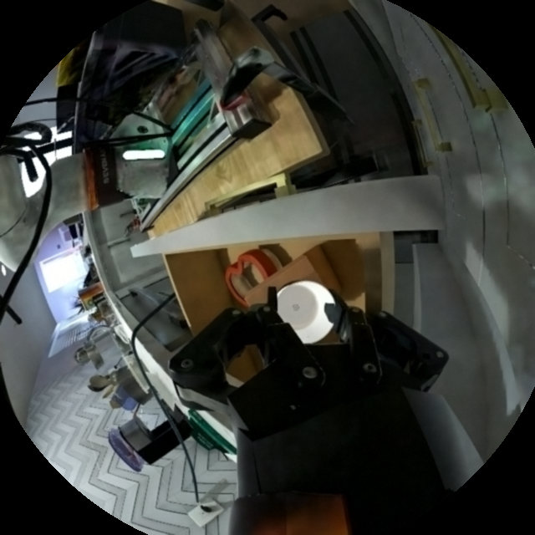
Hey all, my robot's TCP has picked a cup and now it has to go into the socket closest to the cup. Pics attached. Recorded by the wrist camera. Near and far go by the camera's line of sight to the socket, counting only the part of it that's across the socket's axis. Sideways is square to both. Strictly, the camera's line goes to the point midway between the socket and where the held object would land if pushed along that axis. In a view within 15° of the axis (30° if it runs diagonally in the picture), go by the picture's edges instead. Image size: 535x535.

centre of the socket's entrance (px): (297, 303)
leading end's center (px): (295, 307)
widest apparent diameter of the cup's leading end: 45 px
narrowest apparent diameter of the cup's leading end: 44 px
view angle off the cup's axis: 10°
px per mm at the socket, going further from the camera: 0.9
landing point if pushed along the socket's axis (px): (294, 304)
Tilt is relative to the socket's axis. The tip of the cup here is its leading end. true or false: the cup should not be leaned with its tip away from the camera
true
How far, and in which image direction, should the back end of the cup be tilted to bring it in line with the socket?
6° to the left
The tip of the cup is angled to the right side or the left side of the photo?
It is angled to the left side.
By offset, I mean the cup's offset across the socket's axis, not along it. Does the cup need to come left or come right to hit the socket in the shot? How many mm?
Right, 3.6 mm
